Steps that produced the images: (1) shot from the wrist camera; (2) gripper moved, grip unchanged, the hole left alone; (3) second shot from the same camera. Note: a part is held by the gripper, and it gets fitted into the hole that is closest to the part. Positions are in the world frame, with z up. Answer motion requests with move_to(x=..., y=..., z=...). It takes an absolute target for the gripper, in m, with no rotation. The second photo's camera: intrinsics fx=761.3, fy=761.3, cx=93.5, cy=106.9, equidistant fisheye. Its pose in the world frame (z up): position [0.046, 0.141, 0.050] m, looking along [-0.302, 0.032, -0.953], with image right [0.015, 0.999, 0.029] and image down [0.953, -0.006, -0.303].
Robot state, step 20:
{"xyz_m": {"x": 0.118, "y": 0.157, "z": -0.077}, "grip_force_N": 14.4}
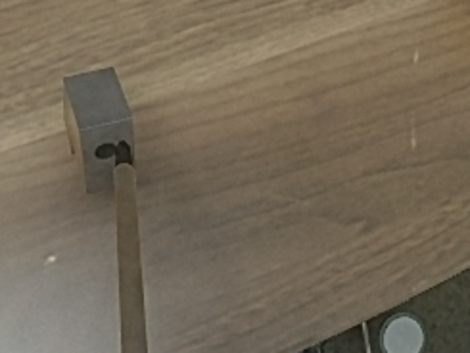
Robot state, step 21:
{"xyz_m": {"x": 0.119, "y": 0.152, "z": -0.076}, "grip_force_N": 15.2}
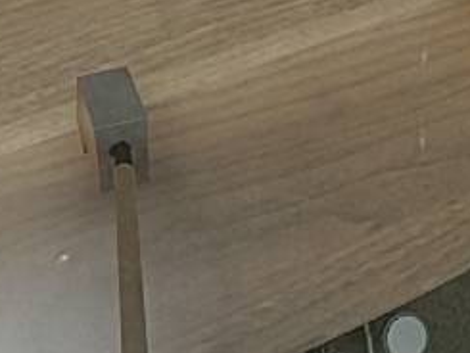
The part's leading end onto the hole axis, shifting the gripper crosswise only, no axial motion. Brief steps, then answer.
Now at {"x": 0.119, "y": 0.152, "z": -0.076}
Move by {"x": 0.003, "y": 0.000, "z": -0.006}
x: 0.119 + 0.003 = 0.122
y: 0.152 + 0.000 = 0.152
z: -0.076 - 0.006 = -0.082
Final answer: move_to(x=0.122, y=0.152, z=-0.082)
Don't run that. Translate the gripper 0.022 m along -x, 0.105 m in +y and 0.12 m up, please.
move_to(x=0.097, y=0.257, z=0.044)
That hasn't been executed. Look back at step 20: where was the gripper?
{"x": 0.118, "y": 0.157, "z": -0.077}
